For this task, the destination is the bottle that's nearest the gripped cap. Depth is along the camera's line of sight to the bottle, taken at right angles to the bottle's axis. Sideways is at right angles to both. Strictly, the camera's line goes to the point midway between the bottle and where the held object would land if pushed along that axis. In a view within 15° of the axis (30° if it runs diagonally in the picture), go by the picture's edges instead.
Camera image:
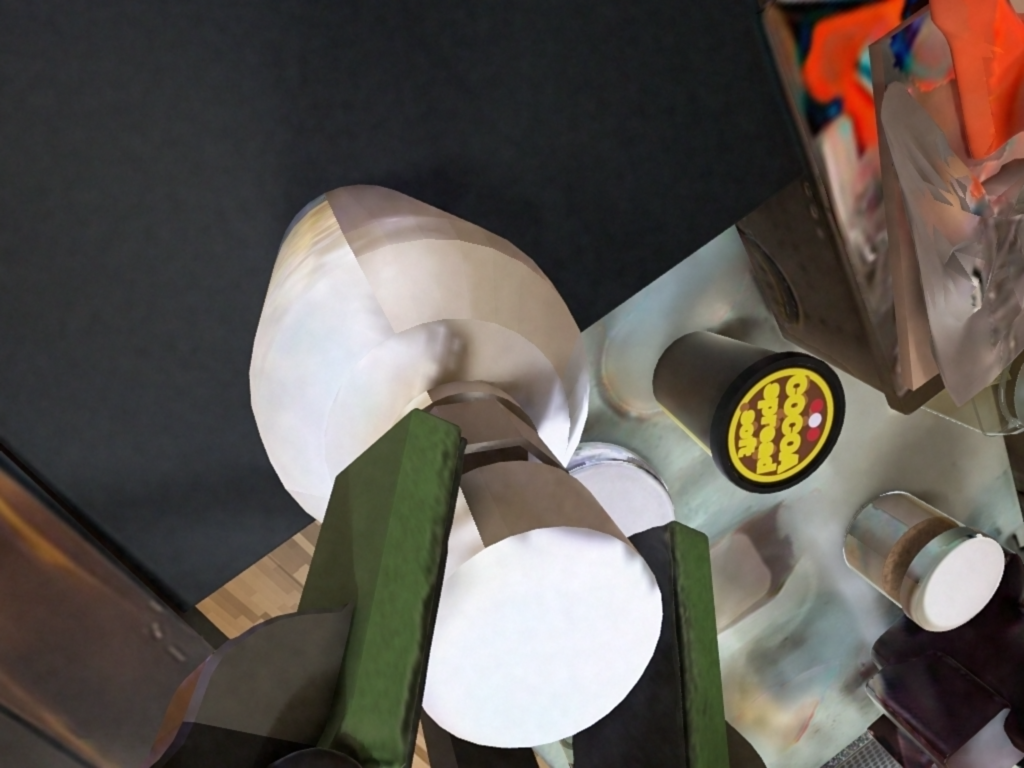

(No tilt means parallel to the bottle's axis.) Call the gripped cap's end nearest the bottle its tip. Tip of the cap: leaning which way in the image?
Right
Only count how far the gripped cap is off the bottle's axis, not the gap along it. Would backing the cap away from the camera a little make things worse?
Yes
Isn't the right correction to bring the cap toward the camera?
Yes
